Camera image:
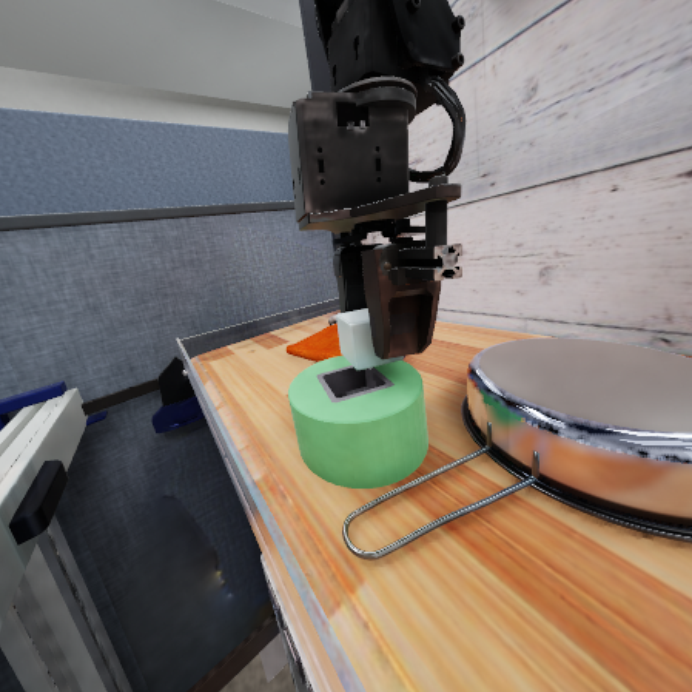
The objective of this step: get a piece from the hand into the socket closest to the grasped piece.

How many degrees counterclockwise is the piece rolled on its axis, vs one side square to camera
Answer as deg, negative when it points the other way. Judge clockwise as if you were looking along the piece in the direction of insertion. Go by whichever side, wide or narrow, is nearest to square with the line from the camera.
22
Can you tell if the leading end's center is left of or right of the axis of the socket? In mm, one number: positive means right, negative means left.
11.1
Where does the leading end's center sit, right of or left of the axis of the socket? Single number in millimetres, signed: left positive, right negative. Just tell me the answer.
-11.1
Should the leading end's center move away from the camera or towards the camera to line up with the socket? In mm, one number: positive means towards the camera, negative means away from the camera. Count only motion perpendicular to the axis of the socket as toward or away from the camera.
2.1
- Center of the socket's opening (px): [352, 379]
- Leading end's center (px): [370, 357]
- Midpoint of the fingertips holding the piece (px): [381, 345]
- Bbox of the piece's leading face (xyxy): [340, 344, 405, 372]
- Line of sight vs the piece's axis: 66 degrees
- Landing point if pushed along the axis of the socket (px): [372, 375]
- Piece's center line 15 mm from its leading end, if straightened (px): [366, 329]
